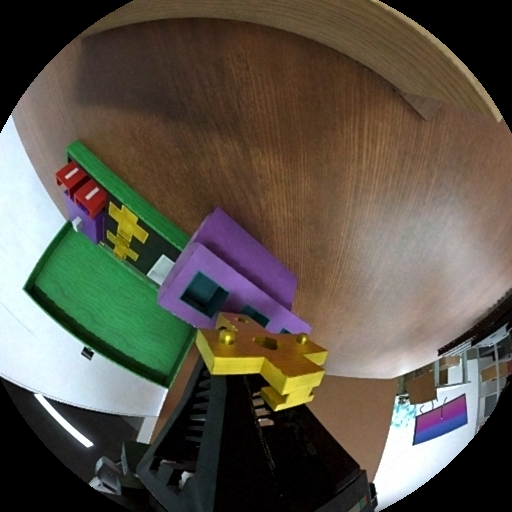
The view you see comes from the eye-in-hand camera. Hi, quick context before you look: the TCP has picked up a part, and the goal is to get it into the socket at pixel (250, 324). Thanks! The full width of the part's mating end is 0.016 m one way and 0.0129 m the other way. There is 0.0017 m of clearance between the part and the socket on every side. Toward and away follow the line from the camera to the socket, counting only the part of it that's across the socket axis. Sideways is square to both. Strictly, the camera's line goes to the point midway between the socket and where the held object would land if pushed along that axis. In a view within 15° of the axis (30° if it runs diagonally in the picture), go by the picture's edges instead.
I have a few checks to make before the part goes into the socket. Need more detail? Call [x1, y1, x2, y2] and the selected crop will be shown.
[140, 270, 300, 430]
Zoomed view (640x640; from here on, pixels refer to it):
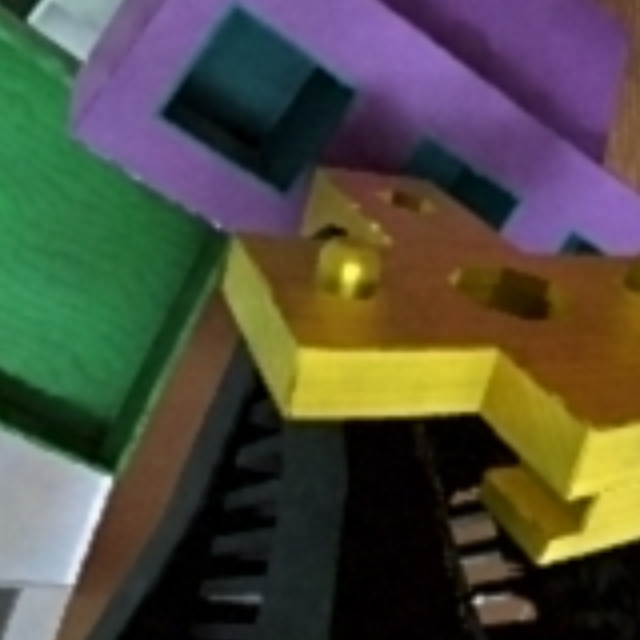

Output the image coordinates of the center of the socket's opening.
(442, 218)

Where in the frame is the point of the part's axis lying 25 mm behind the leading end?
(452, 308)

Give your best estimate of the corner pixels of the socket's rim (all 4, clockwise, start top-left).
(425, 138), (520, 200), (458, 290), (357, 236)

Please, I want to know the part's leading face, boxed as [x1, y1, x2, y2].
[294, 165, 428, 266]

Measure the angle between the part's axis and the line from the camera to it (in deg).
32

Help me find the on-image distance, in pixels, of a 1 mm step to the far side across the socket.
5.8

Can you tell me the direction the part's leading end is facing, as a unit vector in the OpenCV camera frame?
[-0.47, -0.08, 0.88]

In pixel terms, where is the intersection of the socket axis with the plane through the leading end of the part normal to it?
(452, 226)

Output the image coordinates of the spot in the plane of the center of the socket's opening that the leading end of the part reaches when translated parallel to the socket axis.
(354, 210)

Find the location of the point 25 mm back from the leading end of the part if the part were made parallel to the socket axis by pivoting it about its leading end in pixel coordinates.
(446, 307)

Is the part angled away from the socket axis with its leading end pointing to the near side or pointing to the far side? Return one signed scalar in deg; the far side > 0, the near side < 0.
-1

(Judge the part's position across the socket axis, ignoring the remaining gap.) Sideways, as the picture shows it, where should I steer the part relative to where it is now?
Further right

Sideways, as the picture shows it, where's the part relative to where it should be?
Too far left

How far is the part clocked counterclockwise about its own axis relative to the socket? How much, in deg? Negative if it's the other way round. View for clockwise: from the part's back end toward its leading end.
22

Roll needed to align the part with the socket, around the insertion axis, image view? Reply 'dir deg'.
cw 22

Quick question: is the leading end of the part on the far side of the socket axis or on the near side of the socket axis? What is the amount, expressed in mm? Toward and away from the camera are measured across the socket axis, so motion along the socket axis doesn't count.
11.0 mm to the near side

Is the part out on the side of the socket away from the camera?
No
